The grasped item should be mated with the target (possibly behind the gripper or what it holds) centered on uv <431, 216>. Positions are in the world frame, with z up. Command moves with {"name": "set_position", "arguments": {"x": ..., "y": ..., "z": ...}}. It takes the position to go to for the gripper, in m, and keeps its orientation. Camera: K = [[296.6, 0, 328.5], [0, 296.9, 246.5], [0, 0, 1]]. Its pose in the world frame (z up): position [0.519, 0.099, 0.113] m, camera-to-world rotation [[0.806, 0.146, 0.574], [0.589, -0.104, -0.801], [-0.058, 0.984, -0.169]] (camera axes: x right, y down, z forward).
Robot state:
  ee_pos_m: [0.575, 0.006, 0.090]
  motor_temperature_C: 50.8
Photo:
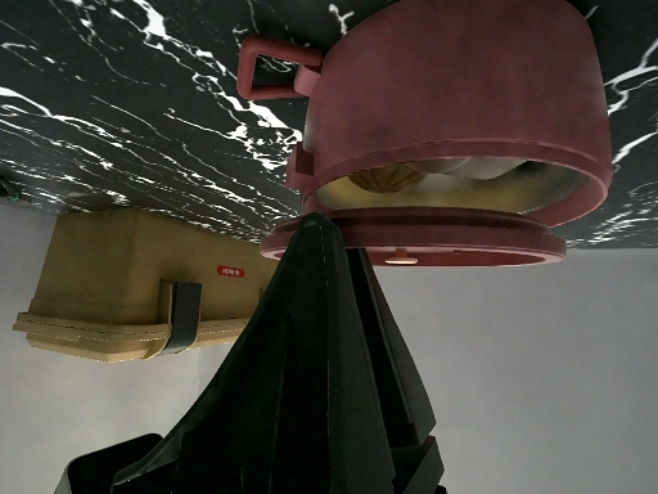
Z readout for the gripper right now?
0.090 m

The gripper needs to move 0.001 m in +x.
{"name": "set_position", "arguments": {"x": 0.576, "y": 0.006, "z": 0.090}}
